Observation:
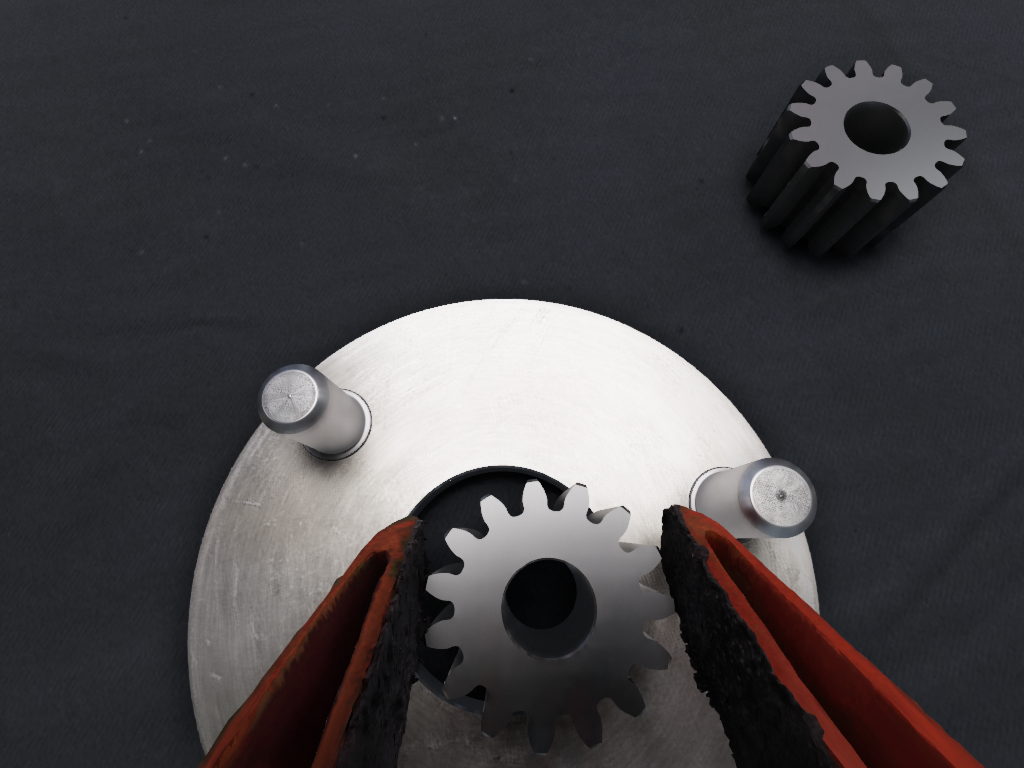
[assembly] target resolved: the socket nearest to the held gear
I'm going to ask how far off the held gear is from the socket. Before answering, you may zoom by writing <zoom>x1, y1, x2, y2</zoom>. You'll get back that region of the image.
<zoom>300, 178, 890, 768</zoom>
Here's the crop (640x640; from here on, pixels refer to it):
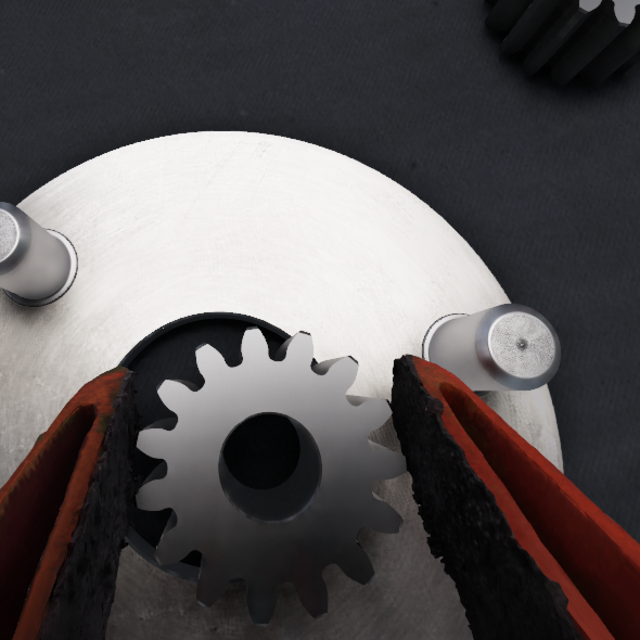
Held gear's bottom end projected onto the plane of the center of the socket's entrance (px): (260, 445)
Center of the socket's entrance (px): (218, 438)

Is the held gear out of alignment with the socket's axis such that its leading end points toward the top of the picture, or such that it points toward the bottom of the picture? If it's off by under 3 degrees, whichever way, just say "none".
none
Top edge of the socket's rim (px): (218, 312)
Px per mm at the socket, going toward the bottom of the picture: 5.3
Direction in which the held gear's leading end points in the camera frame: [0.00, 0.27, 0.96]

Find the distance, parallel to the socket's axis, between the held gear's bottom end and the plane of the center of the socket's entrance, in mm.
Can't tell exactly from nearly end-on: about 0 to 8 mm. A side view would settle it.
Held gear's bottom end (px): (261, 447)

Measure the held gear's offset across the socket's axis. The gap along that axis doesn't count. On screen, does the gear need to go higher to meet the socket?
Yes
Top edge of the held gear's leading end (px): (259, 337)
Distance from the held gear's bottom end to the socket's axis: 9 mm
